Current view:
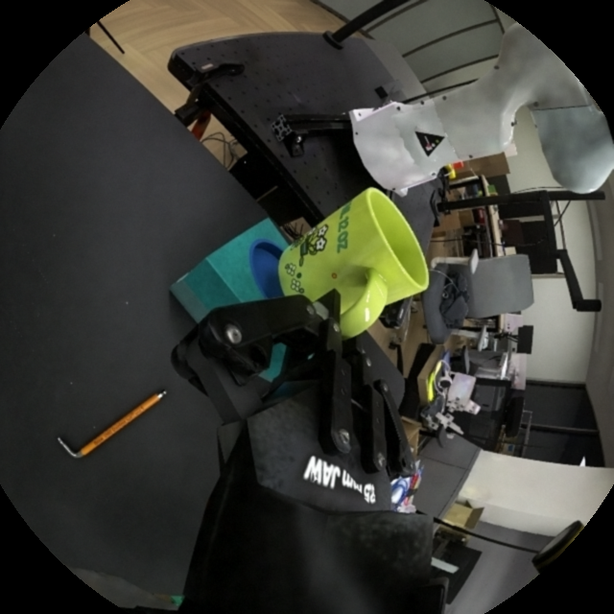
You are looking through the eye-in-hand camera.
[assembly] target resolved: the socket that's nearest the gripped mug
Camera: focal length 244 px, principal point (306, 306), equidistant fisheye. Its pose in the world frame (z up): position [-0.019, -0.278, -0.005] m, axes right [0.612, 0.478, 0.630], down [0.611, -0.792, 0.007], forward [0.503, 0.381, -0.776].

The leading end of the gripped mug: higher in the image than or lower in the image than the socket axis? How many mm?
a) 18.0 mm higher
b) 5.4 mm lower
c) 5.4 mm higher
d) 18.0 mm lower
d
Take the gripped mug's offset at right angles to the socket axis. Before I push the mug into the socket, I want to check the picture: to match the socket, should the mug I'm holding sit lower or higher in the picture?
higher
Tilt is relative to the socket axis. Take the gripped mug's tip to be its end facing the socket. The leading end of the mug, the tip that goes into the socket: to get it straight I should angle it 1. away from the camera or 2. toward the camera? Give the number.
2
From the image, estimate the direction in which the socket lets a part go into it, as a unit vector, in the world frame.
[-0.03, -0.55, -0.83]
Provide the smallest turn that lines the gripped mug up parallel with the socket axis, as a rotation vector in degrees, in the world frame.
[-14, 8, -5]
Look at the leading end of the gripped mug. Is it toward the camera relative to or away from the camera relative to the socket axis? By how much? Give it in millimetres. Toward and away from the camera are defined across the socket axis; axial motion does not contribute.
away, 0.3 mm
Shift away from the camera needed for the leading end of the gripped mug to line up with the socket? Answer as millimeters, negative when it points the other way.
-0.3
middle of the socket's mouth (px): (284, 279)
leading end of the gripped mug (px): (313, 284)
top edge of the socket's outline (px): (262, 242)
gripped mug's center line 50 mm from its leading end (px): (355, 261)
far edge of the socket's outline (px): (299, 272)
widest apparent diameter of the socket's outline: 88 px
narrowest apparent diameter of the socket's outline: 40 px
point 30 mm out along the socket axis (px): (309, 265)
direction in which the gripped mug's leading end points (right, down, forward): [-0.67, 0.33, 0.66]
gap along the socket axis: 23.8 mm
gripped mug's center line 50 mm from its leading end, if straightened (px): (360, 259)
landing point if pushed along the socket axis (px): (293, 295)
